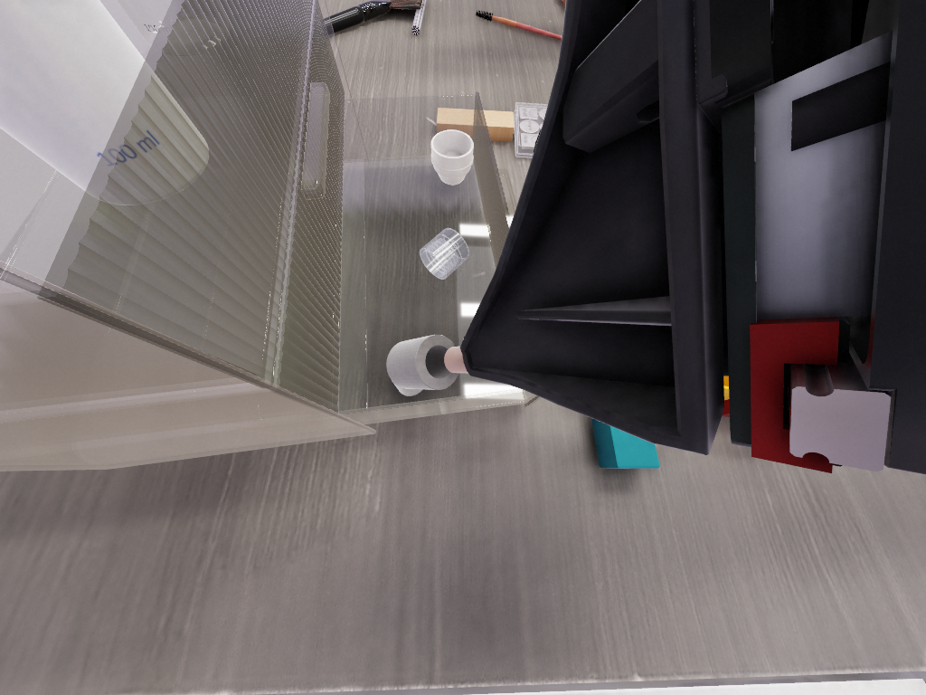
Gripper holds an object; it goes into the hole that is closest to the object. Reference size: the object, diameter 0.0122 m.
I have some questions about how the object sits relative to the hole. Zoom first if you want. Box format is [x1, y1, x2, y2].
[380, 320, 480, 420]
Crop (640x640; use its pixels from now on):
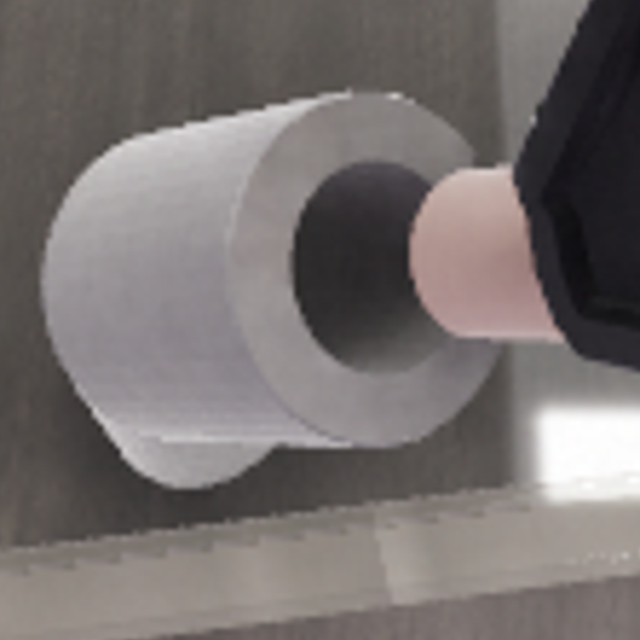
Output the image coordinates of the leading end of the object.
(476, 253)
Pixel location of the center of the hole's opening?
(381, 267)
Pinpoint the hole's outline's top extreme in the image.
(371, 159)
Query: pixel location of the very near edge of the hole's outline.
(291, 275)
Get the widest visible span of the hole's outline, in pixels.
217
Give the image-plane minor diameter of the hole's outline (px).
174
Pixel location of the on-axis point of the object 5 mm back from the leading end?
(520, 252)
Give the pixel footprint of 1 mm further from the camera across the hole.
10.2
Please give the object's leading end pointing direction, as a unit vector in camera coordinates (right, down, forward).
[-0.66, 0.05, 0.75]
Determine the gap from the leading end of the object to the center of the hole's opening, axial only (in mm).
12.9
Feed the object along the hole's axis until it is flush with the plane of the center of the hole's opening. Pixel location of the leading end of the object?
(372, 263)
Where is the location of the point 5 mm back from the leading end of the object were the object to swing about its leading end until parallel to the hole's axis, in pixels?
(519, 249)
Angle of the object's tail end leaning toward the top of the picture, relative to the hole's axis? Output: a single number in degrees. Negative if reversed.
-2
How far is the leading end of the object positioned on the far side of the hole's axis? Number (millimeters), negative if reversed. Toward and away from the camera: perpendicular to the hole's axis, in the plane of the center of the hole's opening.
-0.8
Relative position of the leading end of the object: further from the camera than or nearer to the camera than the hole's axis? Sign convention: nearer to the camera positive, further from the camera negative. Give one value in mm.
0.8
